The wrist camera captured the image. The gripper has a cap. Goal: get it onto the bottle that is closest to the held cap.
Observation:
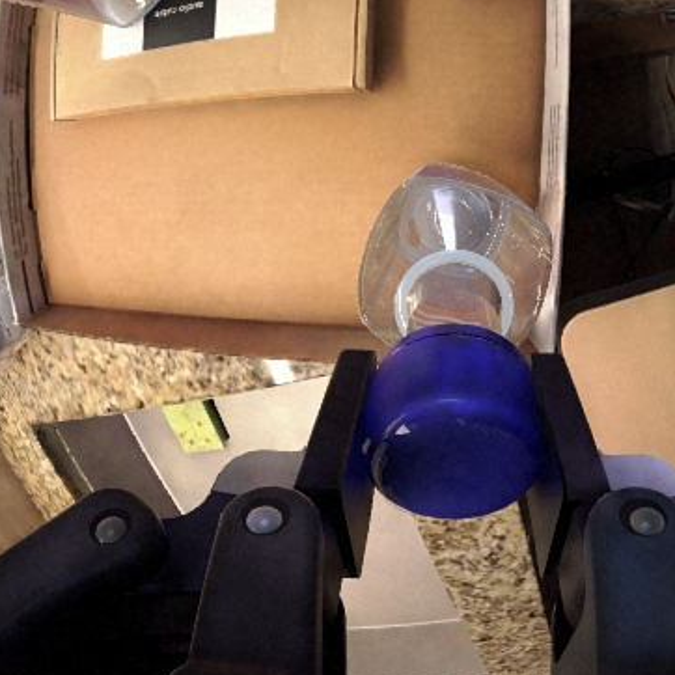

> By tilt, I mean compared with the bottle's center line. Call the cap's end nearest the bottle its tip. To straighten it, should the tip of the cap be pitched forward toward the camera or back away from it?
The tip should be pitched back away from the camera.
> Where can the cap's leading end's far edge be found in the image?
[454, 441]
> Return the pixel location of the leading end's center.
[453, 386]
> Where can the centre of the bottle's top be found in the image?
[454, 334]
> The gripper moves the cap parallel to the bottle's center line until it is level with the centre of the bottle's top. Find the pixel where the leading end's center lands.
[453, 332]
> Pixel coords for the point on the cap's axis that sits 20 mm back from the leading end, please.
[452, 465]
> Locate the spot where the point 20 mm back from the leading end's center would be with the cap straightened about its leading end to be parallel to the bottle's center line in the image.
[454, 450]
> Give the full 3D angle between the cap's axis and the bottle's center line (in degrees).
10°
